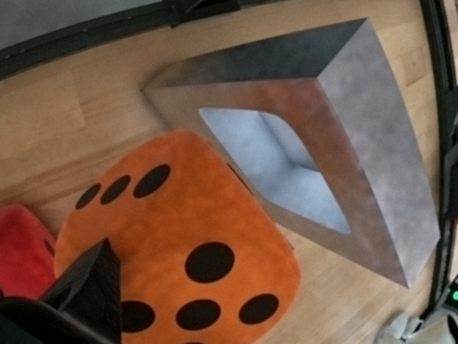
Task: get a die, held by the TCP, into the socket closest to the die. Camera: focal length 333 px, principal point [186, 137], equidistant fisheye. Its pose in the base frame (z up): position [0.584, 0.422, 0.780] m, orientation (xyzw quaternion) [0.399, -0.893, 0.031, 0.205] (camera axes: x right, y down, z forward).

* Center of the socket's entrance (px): [271, 169]
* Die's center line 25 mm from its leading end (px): [205, 229]
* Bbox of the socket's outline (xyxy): [192, 106, 356, 239]
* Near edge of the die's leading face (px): [250, 189]
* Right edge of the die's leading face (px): [298, 255]
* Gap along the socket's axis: 24.1 mm
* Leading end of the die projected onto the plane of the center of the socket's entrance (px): [284, 156]
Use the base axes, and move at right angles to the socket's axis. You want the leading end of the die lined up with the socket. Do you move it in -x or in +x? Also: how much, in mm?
14.5 mm -x
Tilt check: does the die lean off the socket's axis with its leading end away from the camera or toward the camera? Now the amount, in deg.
11° toward
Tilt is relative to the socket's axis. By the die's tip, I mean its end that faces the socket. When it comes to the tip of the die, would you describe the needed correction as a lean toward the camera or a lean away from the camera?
Away
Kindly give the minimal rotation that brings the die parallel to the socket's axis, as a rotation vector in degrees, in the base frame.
[14, 0, 1]
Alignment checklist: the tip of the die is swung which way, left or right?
right
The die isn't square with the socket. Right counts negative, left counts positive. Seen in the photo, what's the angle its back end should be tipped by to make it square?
-9°
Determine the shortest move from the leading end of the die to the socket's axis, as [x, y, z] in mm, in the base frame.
[-14.5, 0.0, -21.7]
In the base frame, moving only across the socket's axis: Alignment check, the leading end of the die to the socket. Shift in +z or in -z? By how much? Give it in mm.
21.7 mm -z
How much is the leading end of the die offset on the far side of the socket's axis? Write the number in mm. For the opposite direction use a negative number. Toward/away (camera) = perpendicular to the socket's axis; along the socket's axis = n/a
-26.1
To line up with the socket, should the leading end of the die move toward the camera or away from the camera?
Away
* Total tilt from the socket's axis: 14°
